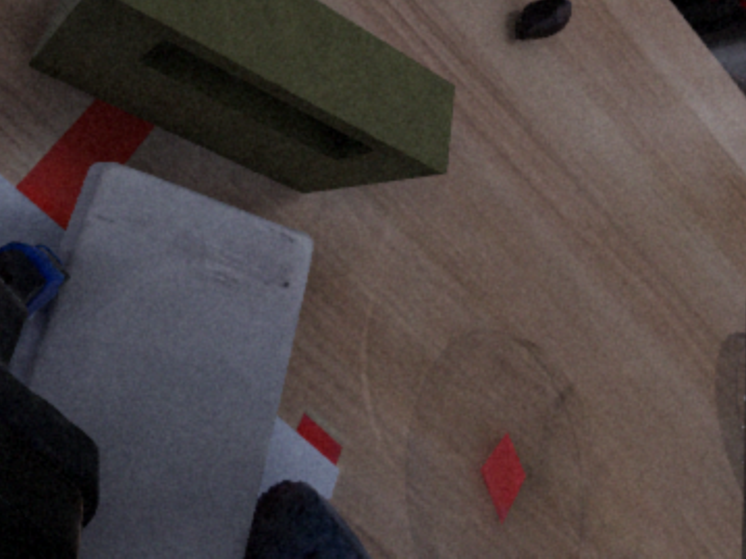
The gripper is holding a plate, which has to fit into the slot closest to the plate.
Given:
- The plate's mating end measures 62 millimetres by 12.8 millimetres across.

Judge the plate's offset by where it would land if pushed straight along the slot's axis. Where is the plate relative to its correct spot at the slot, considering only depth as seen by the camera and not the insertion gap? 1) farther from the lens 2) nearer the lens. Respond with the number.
1

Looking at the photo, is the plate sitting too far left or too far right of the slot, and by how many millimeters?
Too far left, 6.3 mm

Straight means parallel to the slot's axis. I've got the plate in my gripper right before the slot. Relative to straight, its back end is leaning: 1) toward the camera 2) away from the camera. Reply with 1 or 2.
2

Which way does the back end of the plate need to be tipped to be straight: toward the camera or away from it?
The back end needs to be tipped toward the camera.

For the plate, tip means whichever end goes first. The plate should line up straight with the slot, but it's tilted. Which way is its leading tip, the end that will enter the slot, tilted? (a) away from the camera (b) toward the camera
b
